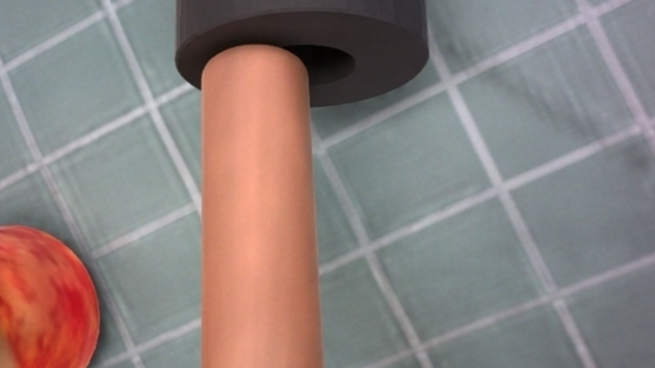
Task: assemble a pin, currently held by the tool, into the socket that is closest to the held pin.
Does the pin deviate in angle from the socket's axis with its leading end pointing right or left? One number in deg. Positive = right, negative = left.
-1.2
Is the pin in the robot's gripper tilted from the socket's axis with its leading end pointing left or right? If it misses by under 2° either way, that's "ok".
ok
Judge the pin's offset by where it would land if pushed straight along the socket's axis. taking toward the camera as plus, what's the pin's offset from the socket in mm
+7.4 mm
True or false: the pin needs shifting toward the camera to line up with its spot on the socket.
False
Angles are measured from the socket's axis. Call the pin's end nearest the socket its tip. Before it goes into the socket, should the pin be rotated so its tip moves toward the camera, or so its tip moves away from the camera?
It should be rotated so its tip moves toward the camera.
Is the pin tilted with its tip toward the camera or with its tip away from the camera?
It's tilted 8.5° with its tip away from the camera.
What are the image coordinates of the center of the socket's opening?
(301, 67)
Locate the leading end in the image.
(254, 67)
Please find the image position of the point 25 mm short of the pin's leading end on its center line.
(257, 159)
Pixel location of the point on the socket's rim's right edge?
(356, 66)
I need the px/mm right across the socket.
3.9
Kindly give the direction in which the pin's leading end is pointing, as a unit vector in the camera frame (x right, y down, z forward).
[-0.03, -0.93, 0.36]
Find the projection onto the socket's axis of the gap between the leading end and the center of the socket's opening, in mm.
2.8
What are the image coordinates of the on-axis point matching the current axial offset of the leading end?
(301, 77)
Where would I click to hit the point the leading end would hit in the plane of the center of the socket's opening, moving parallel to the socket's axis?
(254, 56)
